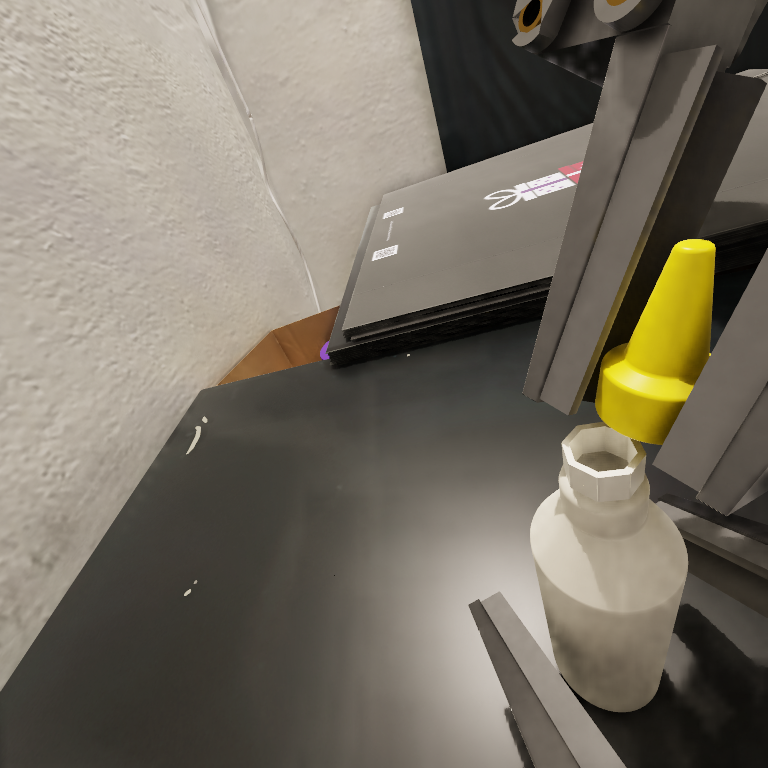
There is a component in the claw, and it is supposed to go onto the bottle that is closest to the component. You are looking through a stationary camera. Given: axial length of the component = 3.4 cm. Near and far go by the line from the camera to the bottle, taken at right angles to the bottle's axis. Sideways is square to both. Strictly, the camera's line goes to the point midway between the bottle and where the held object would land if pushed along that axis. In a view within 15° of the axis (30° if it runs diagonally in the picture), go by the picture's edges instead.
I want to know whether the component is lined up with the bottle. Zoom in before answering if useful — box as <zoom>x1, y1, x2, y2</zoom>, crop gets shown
<zoom>368, 150, 768, 550</zoom>
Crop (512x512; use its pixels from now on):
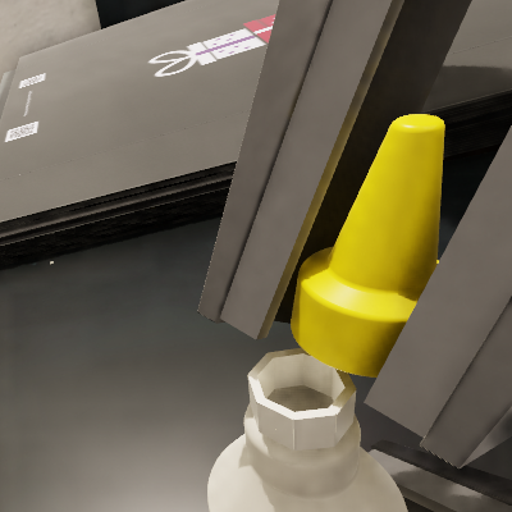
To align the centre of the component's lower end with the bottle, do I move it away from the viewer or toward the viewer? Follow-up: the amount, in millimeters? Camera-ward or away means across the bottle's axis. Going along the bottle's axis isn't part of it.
7.0 mm toward
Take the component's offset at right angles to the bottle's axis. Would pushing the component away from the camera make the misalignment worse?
Yes
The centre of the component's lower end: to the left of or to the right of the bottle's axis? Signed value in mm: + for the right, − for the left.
8.1
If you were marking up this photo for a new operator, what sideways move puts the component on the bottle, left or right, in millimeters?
Left, 8.1 mm
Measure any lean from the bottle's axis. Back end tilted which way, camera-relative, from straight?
Away from the camera.
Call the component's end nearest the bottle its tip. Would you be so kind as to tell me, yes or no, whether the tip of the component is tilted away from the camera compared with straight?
No
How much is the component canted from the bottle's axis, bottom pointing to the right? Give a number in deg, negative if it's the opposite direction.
-6
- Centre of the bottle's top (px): x=299, y=381
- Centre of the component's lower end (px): x=361, y=335
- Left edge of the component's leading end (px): x=290, y=325
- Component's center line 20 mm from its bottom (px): x=391, y=222
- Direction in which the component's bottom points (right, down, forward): [0.18, 0.80, 0.57]
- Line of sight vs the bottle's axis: 41°
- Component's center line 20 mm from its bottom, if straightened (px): x=371, y=230
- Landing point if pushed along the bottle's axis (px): x=359, y=355
